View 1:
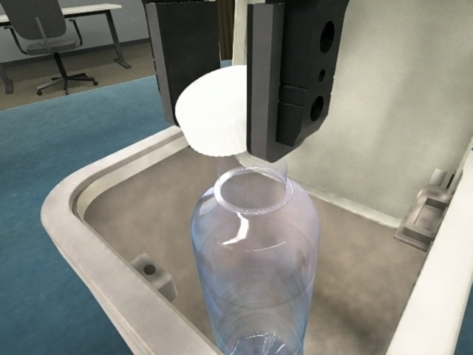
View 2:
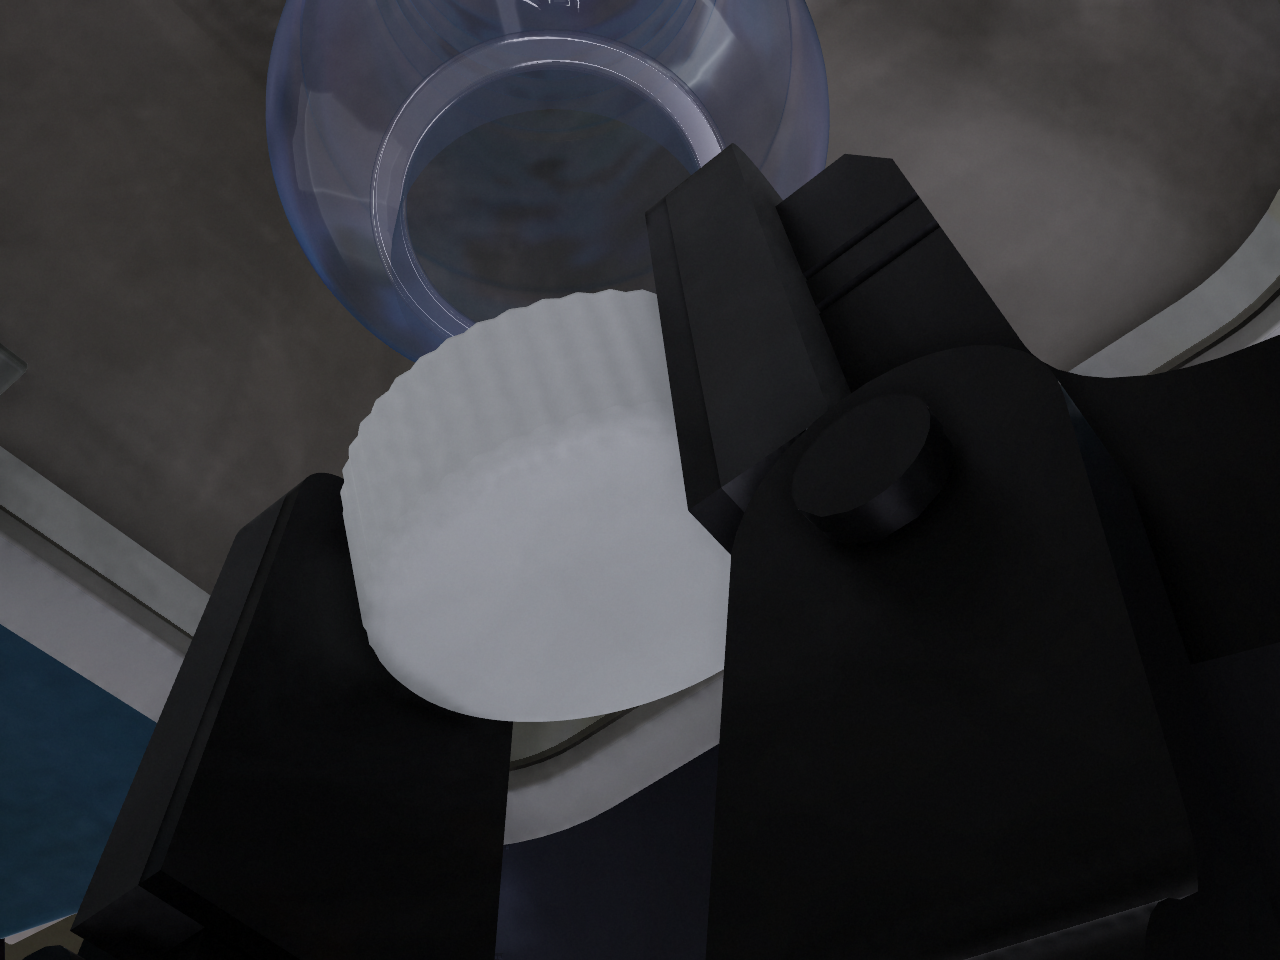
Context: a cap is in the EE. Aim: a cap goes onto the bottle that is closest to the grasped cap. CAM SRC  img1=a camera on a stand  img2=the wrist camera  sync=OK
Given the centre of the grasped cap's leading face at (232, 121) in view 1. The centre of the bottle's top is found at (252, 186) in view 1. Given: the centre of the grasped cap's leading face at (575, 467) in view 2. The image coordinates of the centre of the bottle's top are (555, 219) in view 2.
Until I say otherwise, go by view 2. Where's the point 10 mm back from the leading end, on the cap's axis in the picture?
(612, 582)
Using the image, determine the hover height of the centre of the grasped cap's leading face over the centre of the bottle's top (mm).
28.1
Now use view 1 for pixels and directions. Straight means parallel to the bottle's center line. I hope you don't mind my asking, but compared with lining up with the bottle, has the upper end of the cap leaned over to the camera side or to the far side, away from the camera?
Camera side
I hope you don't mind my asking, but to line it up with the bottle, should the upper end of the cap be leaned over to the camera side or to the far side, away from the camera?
Far side
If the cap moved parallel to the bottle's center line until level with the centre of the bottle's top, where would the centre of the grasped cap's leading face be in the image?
(237, 189)
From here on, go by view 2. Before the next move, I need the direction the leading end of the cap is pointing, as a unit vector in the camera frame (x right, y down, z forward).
[-0.27, -0.73, 0.63]
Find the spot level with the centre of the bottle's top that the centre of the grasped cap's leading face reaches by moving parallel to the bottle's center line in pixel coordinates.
(564, 283)
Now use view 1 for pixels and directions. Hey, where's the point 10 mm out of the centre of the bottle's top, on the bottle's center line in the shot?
(251, 164)
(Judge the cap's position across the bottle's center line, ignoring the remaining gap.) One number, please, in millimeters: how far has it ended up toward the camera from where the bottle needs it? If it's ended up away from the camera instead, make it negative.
+1.5 mm
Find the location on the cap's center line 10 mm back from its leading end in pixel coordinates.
(223, 95)
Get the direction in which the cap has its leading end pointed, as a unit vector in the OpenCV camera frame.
[0.26, 0.63, 0.73]
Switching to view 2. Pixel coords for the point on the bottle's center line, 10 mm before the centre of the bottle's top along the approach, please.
(557, 272)
